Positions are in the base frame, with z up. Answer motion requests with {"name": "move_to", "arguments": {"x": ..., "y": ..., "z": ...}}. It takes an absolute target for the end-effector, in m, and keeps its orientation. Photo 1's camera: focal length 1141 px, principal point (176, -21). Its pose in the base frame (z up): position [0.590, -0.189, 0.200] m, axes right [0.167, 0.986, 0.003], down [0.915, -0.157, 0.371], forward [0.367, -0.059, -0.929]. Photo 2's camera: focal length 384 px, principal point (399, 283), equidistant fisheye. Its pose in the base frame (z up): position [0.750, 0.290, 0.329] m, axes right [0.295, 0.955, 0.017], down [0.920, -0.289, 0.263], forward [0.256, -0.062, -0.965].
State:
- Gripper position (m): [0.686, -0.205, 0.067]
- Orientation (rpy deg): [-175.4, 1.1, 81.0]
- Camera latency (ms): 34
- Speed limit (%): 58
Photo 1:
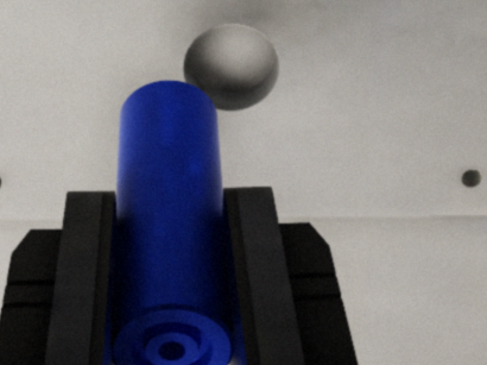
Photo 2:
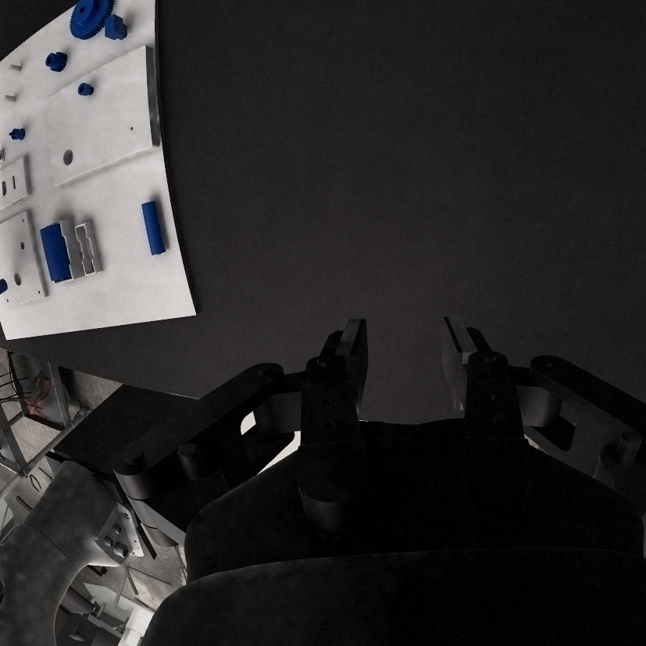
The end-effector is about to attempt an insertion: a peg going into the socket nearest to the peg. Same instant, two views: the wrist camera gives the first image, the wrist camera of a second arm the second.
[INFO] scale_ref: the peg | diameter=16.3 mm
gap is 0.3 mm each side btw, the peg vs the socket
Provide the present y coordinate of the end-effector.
-0.205

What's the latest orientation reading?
[-175.4, 1.1, 81.0]

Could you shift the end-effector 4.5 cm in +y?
{"name": "move_to", "arguments": {"x": 0.686, "y": -0.160, "z": 0.067}}
